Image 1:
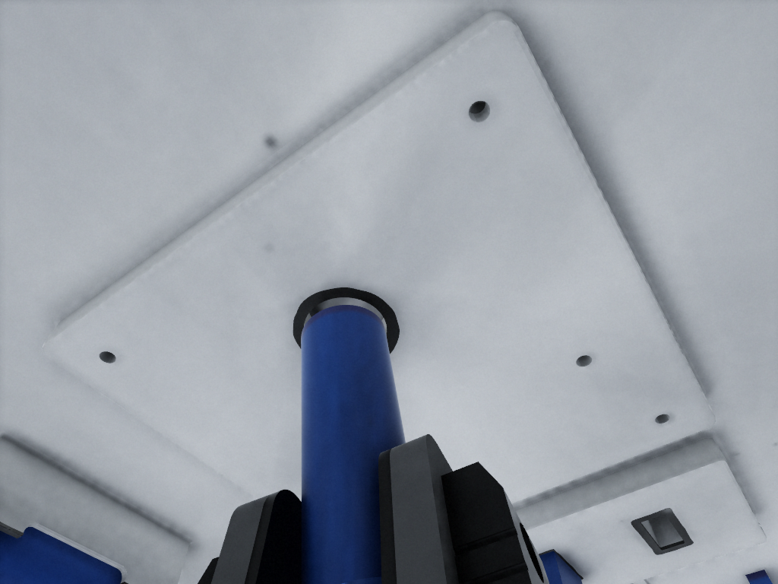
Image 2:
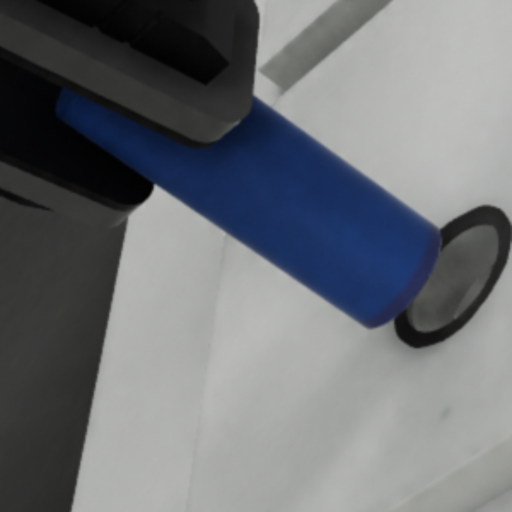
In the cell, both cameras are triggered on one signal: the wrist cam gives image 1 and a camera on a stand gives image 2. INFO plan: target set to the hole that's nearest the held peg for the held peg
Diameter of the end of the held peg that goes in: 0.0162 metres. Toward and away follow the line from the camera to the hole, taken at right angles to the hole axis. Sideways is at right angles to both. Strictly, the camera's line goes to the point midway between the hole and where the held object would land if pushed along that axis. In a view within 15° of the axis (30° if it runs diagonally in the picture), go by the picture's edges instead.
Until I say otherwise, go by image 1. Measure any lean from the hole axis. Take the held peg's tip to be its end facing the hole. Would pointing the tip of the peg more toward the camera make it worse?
Yes
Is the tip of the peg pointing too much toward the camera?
Yes
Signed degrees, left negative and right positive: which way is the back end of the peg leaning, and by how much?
+7°
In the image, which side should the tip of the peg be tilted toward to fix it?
Right
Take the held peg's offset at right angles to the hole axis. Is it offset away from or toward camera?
Toward
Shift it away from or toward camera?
Away
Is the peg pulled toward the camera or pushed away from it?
pulled
